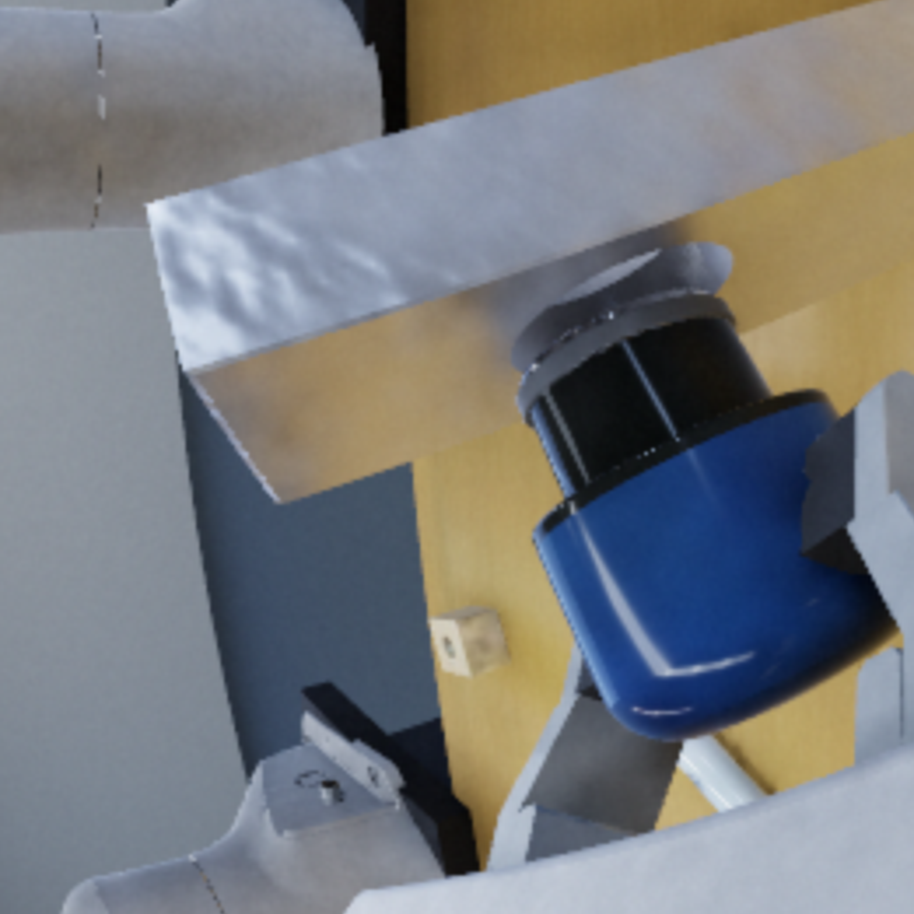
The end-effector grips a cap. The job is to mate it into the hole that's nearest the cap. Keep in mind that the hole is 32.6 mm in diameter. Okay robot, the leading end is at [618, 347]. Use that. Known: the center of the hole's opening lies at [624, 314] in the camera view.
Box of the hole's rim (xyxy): [510, 242, 732, 376]
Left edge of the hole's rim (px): [514, 368]
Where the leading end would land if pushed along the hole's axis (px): [611, 334]
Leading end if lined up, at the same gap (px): [631, 328]
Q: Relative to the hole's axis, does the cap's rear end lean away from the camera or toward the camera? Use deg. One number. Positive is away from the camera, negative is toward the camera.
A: -1
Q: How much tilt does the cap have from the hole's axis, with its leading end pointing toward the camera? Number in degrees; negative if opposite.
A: -1
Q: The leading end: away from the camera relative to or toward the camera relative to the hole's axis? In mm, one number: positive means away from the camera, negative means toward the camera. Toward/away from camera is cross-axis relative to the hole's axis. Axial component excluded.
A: 4.8
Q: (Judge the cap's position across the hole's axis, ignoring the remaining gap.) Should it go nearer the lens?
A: Yes
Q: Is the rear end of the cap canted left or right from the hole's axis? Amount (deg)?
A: Left, 1°
